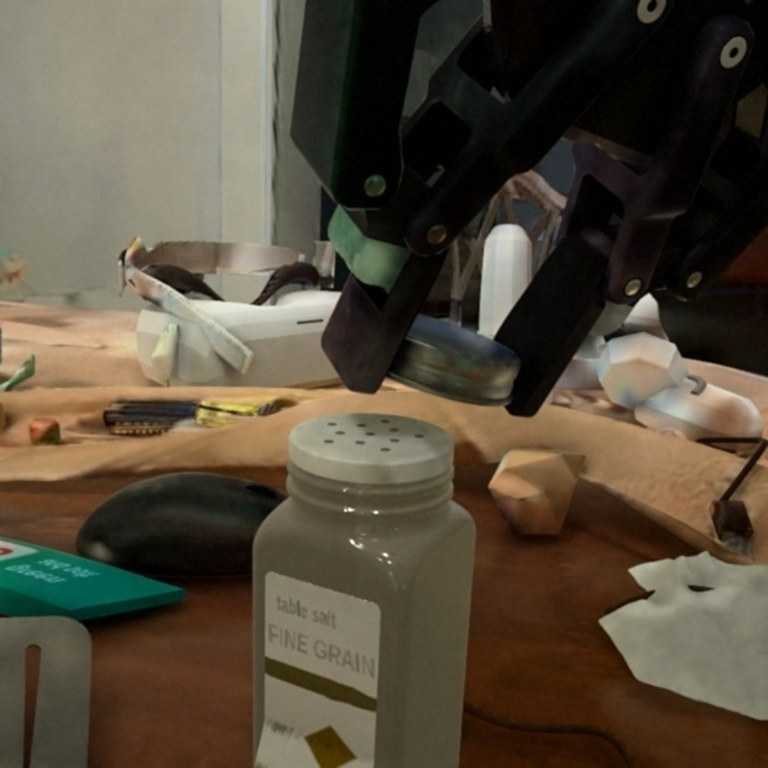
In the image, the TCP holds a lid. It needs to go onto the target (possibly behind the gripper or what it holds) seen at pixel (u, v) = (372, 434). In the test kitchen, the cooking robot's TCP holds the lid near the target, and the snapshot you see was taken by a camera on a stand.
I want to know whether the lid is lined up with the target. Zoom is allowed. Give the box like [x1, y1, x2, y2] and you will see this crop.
[230, 140, 670, 580]
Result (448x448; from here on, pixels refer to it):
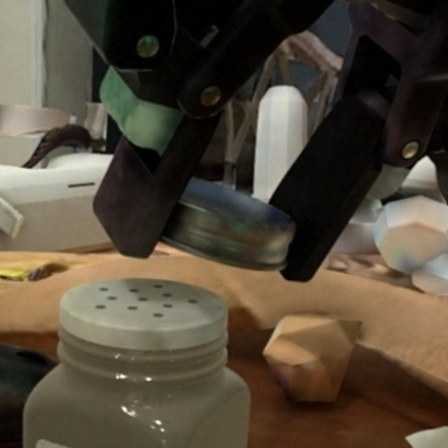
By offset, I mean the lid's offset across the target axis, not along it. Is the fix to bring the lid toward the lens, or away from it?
Toward the lens, 21.5 mm.
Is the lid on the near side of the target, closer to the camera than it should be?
No
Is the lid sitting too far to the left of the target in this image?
No
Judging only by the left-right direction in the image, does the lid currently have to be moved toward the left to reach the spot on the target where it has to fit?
Yes
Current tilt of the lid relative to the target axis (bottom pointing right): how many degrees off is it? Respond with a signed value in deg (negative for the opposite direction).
-15
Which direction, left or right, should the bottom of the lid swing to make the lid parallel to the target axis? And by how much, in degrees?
Right, 15°
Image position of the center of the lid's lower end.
(201, 238)
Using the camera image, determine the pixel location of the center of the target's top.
(144, 299)
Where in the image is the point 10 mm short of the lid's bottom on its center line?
(213, 201)
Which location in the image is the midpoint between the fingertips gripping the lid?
(197, 254)
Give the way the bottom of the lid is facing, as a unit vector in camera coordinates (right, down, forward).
[-0.30, 0.93, 0.23]
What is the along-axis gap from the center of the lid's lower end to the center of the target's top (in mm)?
10.2 mm
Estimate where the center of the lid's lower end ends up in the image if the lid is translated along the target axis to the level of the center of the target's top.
(199, 277)
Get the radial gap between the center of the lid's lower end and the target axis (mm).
25.1 mm
